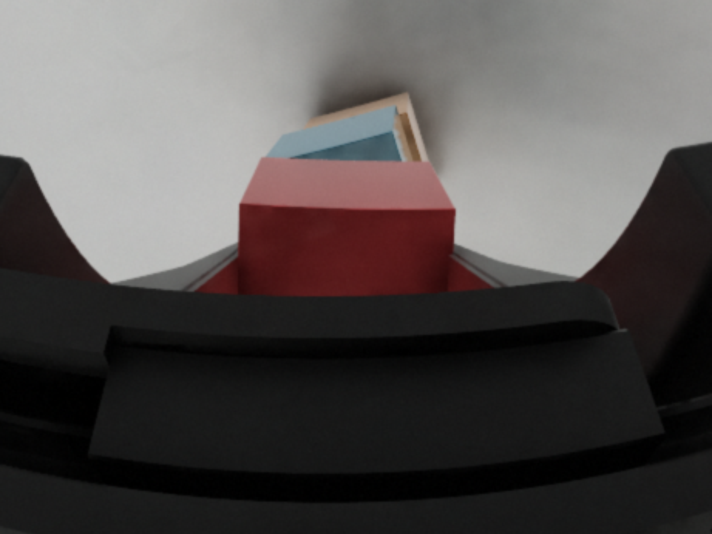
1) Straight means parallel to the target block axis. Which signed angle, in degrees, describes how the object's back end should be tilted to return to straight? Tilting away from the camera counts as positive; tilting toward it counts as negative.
+3.4°
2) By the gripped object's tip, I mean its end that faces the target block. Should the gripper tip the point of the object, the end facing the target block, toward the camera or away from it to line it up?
Toward the camera
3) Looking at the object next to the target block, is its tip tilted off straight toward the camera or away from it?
Its tip is tilted off away from the camera.
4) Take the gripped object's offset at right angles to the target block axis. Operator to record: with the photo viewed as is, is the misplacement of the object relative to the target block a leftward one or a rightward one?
Rightward
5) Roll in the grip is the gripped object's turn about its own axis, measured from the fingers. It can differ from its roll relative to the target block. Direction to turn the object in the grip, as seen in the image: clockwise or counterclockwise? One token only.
counterclockwise
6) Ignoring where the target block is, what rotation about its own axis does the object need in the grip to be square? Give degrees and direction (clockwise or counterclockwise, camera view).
2.3° counterclockwise
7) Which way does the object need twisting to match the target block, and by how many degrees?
Counterclockwise, 18.3°
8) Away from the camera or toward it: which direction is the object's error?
Toward the camera.
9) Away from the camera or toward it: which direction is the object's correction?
Away from the camera.
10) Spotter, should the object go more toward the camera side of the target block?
No
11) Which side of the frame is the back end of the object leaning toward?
Right
